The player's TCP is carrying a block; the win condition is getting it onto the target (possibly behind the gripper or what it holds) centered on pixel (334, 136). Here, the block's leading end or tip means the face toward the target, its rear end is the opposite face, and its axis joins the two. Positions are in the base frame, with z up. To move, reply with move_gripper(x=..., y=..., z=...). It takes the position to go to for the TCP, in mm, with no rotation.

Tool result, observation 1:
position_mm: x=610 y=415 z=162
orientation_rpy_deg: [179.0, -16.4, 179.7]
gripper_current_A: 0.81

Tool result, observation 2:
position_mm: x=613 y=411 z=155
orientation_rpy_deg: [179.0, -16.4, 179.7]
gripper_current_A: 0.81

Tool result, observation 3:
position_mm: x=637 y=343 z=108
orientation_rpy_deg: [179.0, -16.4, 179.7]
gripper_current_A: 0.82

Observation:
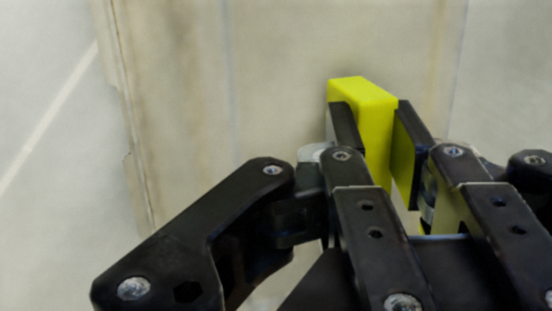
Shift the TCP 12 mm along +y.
move_gripper(x=637, y=355, z=108)
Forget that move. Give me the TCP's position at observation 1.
x=610 y=415 z=162
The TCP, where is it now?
x=637 y=343 z=108
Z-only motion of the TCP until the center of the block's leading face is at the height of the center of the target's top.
move_gripper(x=637, y=343, z=103)
